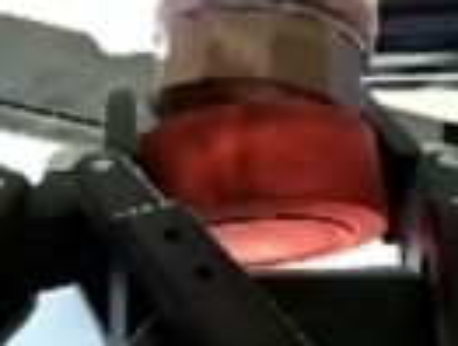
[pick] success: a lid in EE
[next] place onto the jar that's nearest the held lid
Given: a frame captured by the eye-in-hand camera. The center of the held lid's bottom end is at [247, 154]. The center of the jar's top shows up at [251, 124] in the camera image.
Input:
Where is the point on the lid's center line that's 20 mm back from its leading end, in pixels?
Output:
[258, 242]
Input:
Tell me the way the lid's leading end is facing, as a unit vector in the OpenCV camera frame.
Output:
[-0.03, -0.87, 0.48]
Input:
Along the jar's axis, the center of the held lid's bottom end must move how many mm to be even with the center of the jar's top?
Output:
7 mm
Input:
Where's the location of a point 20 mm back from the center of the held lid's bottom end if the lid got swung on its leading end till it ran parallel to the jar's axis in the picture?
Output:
[237, 241]
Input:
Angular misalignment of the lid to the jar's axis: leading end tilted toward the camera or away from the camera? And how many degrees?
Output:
away, 2 deg
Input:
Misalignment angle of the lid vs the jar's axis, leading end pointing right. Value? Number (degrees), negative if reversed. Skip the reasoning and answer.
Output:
-12
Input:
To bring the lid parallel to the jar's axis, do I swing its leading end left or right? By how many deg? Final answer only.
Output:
right, 12 deg
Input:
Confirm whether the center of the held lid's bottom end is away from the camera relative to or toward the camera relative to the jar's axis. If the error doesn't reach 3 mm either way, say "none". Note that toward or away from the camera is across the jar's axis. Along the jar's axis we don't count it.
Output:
none
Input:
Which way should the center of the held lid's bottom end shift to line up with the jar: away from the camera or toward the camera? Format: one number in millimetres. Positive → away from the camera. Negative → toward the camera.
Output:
-1
